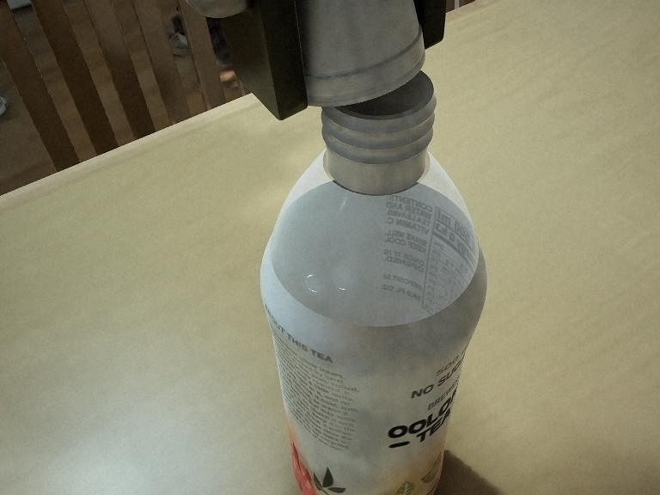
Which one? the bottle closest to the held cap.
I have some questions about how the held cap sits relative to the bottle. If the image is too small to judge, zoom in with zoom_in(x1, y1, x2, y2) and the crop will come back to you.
zoom_in(220, 0, 510, 290)
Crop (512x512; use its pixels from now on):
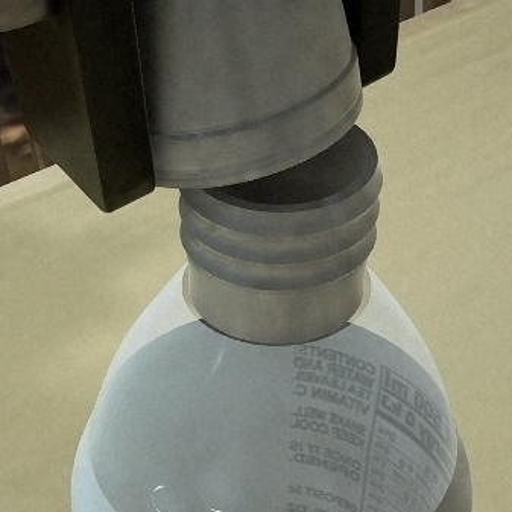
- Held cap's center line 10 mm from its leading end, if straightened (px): [234, 50]
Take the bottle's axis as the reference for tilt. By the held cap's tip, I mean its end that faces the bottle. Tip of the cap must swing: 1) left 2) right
1
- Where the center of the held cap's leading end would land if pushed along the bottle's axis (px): [234, 149]
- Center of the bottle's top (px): [279, 155]
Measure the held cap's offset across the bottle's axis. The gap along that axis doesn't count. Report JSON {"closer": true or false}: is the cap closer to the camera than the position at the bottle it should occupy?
{"closer": false}
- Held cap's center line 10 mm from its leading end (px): [218, 48]
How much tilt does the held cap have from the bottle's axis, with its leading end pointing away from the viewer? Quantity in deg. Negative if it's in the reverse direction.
-6
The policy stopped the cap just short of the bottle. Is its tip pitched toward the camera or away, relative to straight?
Its tip is pitched toward the camera.
